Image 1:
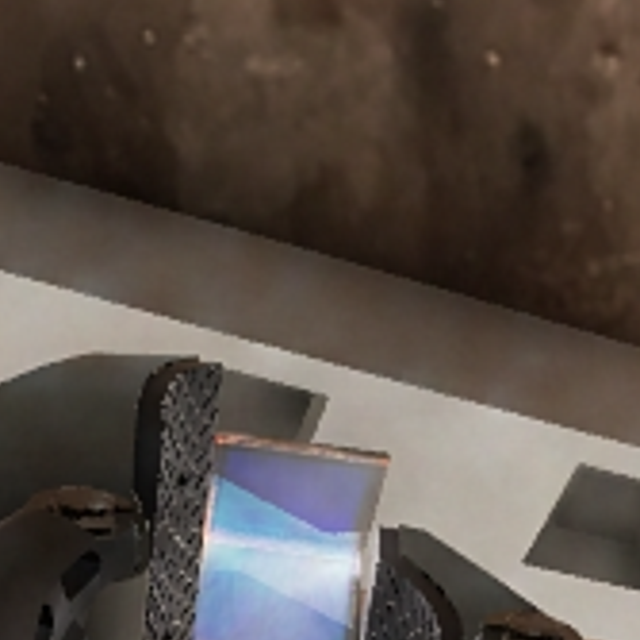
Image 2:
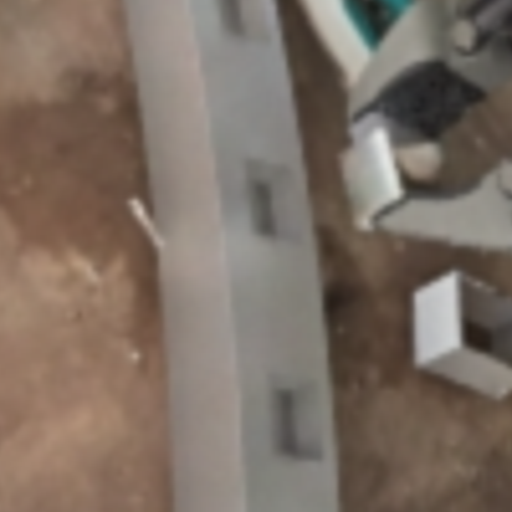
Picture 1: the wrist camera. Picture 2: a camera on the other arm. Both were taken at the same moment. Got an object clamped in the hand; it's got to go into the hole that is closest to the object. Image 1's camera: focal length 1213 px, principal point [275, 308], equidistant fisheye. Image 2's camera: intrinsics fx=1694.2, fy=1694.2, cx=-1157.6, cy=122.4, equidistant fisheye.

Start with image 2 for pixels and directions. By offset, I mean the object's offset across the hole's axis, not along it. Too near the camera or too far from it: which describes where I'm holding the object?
Too far from it.
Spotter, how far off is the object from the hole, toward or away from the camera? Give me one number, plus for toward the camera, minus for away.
-10 mm
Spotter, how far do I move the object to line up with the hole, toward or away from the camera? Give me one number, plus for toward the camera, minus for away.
+10 mm
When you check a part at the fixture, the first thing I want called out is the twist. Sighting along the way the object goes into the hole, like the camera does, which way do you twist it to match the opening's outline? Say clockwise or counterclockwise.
clockwise
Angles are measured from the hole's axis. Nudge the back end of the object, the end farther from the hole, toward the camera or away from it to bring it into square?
Away from it
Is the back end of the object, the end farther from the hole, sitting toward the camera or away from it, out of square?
Toward the camera
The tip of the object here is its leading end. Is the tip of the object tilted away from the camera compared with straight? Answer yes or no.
yes
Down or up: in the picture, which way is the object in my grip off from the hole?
down
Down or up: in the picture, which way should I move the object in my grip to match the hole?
up
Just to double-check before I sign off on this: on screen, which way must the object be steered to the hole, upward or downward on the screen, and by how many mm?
Upward, 12 mm
